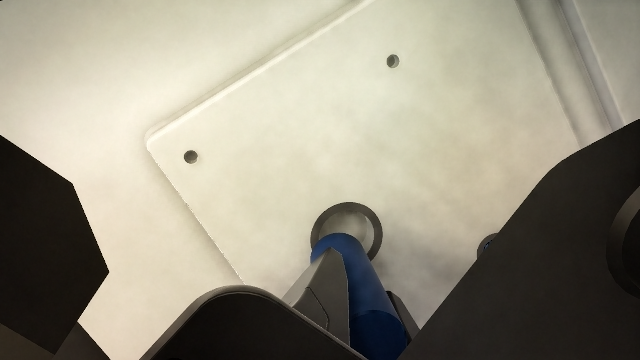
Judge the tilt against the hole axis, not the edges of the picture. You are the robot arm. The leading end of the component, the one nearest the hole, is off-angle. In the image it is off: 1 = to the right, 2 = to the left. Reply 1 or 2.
1
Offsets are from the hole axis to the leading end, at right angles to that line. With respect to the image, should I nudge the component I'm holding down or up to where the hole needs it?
up
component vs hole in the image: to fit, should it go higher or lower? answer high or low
high
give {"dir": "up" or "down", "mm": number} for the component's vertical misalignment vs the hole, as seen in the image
{"dir": "down", "mm": 5.6}
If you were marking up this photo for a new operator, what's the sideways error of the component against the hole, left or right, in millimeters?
Left, 3.1 mm
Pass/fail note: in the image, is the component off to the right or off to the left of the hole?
Off to the left
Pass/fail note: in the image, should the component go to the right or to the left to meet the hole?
To the right
